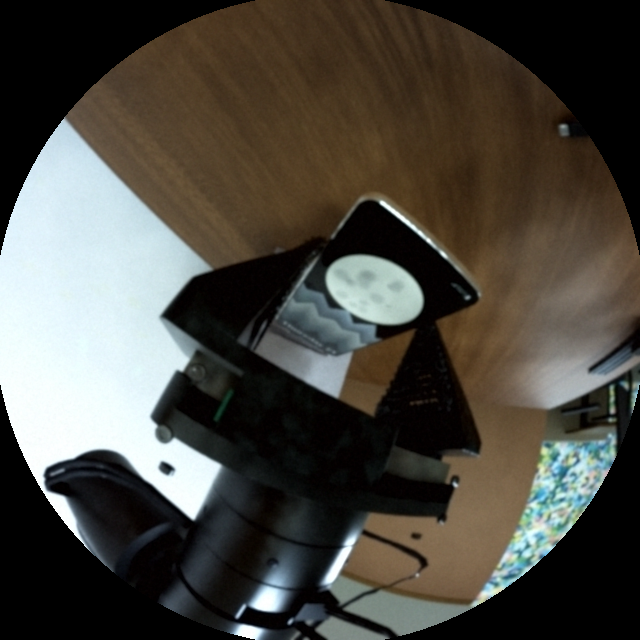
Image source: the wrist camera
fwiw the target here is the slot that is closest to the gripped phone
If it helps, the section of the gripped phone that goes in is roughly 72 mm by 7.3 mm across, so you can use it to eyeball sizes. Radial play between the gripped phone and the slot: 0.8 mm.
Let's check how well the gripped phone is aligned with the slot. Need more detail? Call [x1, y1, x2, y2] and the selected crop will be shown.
[170, 160, 460, 450]
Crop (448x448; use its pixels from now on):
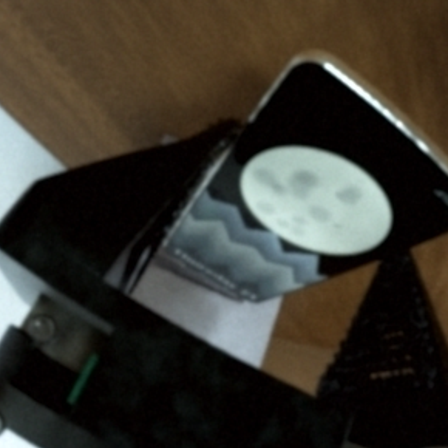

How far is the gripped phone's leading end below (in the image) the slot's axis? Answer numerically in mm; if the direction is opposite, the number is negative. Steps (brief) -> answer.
Leading end at (210, 273), slot at (200, 279)
Gap along the axis ≈ 31.4 mm
Pushed straight in, it lands at (198, 281)
Its miss has a component of 2.3 px toward the bottom of the picture
Scale that way ≈ 1.34 px/mm
Offset = 2.3 / 1.34 = 1.7 mm
So: 1.7

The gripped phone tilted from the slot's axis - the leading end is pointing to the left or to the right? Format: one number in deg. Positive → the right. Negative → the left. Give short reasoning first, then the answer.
Leading end at (210, 273)
50 mm back along its center line: (241, 252)
If it were straight, that would be at (238, 255)
The difference has a component of 2.8 px to the right
At about 1.81 px/mm, that's 2.8 / 1.81 = 1.5 mm
Its back end leans asin(1.5 / 50) = 2° that way, so its leading end points to the left
So: -2

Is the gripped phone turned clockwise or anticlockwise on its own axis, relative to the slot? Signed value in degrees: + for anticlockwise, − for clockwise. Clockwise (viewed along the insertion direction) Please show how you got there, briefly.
Across its leading end, its midline runs from (167, 247) to (252, 298)
Matched to the slot, that would run from (165, 252) to (253, 293)
So it's rolled about 6° clockwise
So: -6

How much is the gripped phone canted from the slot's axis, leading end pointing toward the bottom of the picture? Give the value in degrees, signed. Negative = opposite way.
2

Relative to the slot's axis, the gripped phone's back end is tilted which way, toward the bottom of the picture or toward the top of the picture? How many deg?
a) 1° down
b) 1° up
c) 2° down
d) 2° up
d

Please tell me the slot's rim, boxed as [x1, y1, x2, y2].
[152, 253, 246, 304]

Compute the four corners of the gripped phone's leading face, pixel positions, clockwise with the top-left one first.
(170, 243), (254, 293), (249, 303), (164, 252)

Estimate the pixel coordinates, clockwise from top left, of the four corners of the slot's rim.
(157, 253), (246, 293), (242, 304), (152, 264)

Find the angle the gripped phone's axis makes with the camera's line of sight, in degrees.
23

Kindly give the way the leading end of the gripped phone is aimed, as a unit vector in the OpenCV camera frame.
[-0.37, 0.29, 0.88]
